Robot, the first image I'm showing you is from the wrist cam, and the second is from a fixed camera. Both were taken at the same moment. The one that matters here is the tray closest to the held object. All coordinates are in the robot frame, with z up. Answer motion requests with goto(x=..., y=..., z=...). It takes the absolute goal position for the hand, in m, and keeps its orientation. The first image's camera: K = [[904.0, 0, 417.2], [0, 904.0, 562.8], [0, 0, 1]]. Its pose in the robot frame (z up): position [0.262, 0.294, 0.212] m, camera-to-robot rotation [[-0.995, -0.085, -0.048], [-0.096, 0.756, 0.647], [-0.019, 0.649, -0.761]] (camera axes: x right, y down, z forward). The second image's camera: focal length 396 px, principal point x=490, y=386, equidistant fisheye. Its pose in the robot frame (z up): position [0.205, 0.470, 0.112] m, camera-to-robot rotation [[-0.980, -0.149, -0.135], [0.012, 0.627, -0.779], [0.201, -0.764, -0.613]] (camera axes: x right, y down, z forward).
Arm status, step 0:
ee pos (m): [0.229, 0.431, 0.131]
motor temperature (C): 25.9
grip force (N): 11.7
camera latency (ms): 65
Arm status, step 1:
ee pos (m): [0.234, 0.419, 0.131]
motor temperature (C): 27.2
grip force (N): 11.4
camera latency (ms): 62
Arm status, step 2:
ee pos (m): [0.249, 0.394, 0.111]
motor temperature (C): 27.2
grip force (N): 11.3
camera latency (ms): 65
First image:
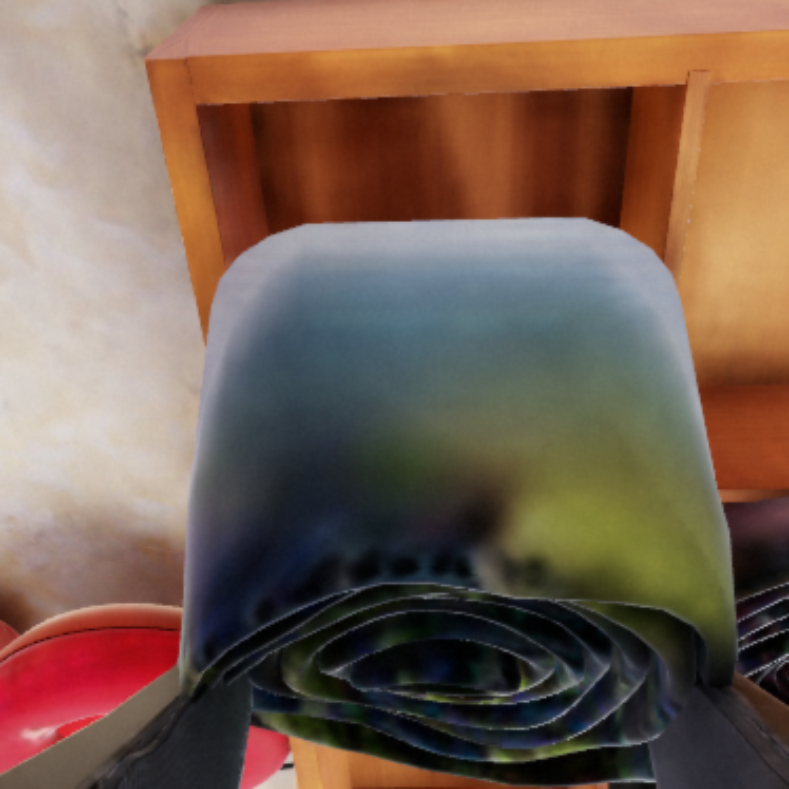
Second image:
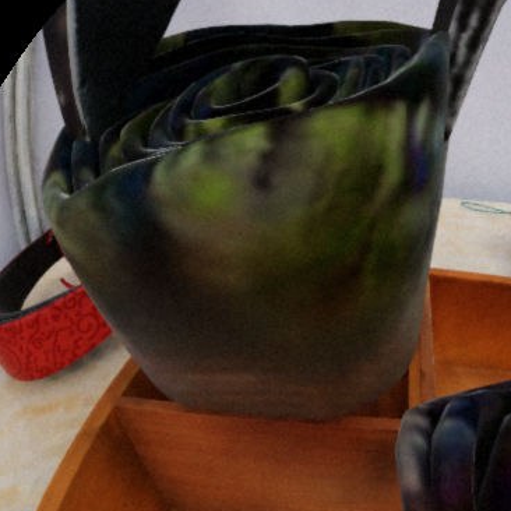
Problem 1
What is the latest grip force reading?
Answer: 11.3 N
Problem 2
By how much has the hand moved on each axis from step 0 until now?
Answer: [0.020, -0.037, -0.020]
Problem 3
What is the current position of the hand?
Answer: [0.249, 0.394, 0.111]
